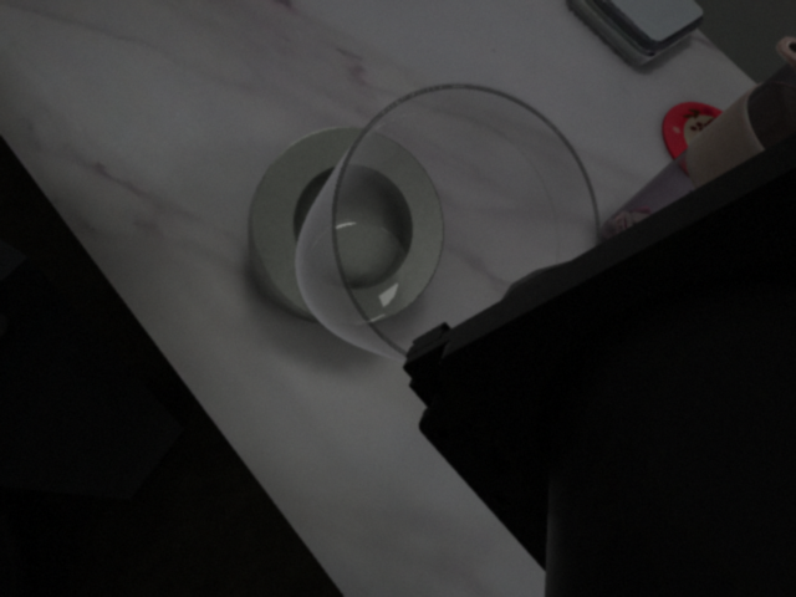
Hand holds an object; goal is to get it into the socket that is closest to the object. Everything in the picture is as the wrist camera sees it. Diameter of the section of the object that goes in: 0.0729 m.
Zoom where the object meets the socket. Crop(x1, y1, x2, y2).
crop(240, 50, 660, 470)
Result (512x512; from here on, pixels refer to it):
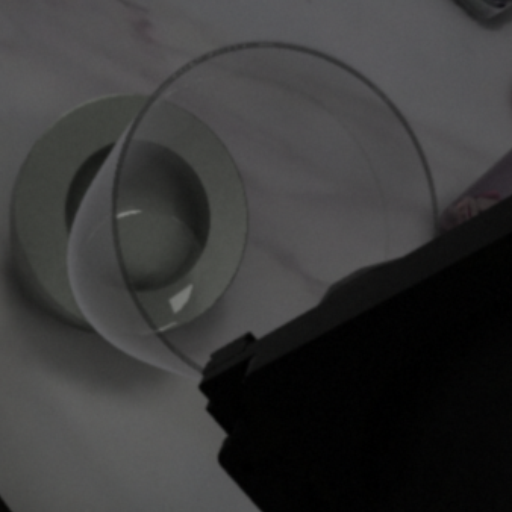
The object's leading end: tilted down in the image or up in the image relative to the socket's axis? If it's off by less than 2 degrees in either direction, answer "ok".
Down
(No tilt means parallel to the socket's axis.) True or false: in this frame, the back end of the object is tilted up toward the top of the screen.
True
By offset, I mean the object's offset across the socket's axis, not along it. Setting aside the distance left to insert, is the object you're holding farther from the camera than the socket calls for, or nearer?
Nearer
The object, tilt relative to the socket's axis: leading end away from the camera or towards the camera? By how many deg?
Away, 4 degrees
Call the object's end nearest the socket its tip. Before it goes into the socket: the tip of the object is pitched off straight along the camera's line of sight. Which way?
Away from the lens
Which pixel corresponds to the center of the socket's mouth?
(140, 216)
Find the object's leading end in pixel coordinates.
(142, 270)
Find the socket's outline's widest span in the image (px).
153 px
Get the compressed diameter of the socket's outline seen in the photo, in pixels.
143 px
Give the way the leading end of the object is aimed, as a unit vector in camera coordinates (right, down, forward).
[-0.30, 0.03, 0.95]
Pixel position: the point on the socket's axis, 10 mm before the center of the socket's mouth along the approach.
(147, 214)
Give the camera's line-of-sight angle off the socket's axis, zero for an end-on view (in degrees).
18 degrees
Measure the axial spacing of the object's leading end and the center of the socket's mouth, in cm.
0.79 cm
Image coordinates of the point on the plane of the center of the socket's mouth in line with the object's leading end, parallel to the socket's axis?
(137, 270)
